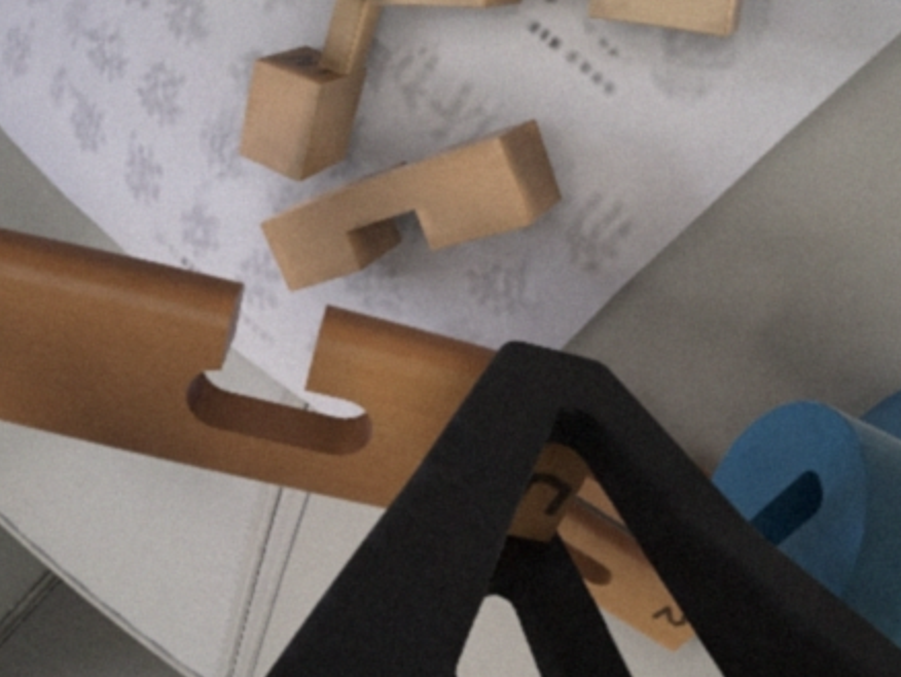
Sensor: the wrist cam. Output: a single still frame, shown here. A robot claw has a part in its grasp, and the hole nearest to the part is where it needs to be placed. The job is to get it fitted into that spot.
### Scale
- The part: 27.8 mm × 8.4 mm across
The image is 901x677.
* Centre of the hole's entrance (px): (767, 528)
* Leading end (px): (577, 466)
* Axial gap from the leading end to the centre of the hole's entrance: 40 mm
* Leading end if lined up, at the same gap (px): (565, 463)
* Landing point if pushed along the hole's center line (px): (784, 532)
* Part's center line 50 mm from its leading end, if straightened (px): (240, 358)
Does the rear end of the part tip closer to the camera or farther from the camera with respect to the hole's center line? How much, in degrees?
Farther, 1 degree
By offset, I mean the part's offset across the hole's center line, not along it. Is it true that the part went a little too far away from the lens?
No
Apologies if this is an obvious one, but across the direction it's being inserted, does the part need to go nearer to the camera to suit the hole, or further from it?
further
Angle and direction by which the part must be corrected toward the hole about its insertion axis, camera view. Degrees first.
11° clockwise
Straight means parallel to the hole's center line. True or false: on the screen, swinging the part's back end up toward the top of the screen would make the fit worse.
False
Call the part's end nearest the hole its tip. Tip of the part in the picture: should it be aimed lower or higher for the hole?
lower
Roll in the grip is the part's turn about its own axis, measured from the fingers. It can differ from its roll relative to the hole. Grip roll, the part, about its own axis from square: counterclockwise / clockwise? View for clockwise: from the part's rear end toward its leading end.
Counterclockwise
